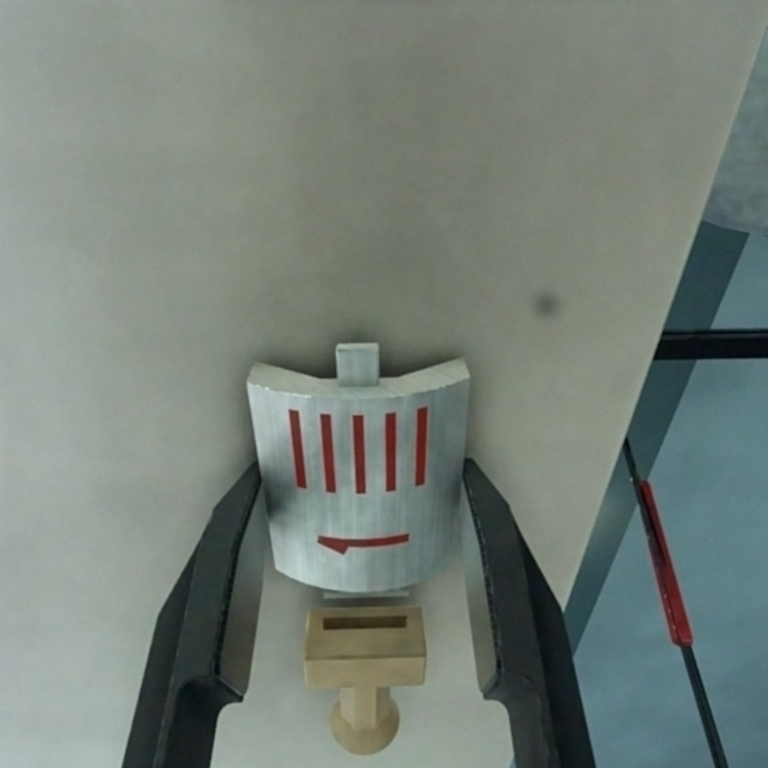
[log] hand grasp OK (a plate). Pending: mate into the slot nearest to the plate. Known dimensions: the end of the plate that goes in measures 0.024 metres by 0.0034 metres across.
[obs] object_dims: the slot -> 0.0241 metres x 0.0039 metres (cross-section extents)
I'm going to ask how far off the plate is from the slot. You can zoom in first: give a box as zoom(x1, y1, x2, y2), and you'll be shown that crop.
zoom(150, 270, 620, 740)
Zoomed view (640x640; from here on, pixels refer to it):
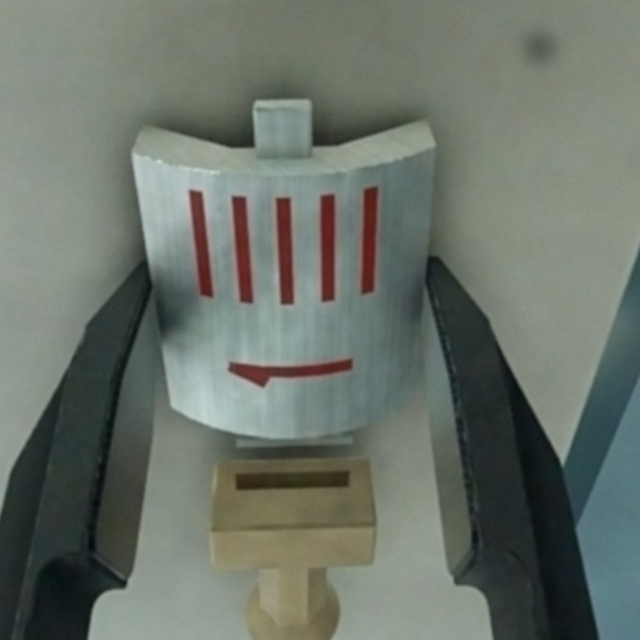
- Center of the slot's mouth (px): (292, 480)
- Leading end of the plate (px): (294, 439)
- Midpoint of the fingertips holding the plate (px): (290, 263)
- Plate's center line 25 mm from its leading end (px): (291, 351)
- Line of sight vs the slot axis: 37°
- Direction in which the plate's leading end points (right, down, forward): [0.01, 0.87, 0.50]
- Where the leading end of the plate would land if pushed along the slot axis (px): (294, 472)
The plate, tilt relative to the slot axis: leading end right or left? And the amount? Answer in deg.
2° right
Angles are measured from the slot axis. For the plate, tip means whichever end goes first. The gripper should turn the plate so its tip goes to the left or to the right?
So the tip goes to the left.
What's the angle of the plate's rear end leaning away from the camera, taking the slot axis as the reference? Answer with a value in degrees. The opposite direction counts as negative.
-1
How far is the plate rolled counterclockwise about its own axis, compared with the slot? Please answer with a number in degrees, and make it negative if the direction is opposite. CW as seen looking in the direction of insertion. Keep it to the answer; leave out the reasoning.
-1
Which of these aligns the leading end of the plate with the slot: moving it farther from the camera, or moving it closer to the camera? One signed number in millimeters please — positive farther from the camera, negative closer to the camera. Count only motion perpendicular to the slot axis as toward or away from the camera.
-2
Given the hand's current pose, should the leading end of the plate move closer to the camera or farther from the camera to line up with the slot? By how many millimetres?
2 mm closer
